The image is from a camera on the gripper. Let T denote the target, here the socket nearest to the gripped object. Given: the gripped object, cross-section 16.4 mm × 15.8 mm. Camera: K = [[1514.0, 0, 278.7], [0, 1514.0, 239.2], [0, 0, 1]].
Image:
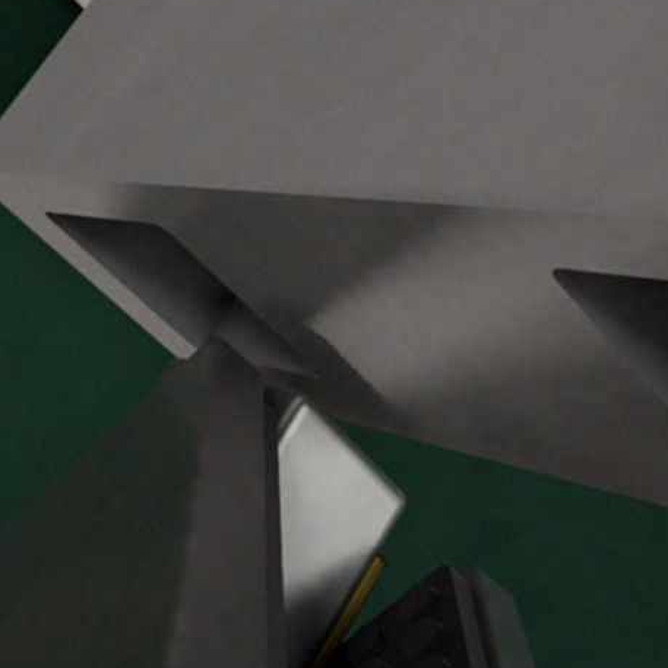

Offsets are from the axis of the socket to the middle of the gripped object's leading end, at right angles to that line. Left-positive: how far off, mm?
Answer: -13.1 mm
